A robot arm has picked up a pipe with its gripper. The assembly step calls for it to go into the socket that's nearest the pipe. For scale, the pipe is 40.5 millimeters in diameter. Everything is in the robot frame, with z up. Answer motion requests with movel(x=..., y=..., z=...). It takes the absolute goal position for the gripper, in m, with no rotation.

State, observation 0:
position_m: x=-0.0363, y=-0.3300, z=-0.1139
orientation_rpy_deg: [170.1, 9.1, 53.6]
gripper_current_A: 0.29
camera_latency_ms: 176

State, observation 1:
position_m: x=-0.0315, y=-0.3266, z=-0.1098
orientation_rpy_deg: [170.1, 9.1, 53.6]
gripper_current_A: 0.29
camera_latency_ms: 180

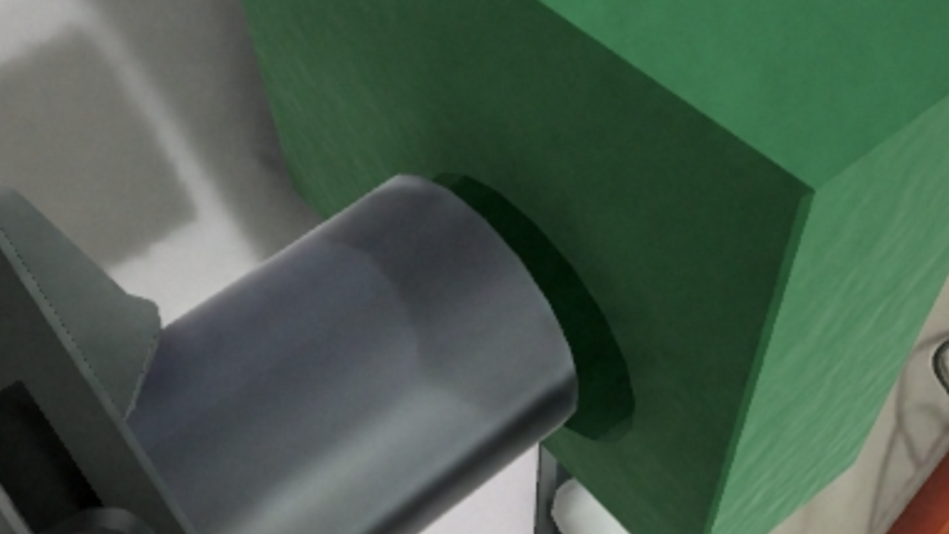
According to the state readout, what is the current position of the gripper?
x=-0.0315, y=-0.3266, z=-0.1098

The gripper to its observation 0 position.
movel(x=-0.0363, y=-0.3300, z=-0.1139)

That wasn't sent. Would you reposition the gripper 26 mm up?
movel(x=-0.0315, y=-0.3266, z=-0.0838)
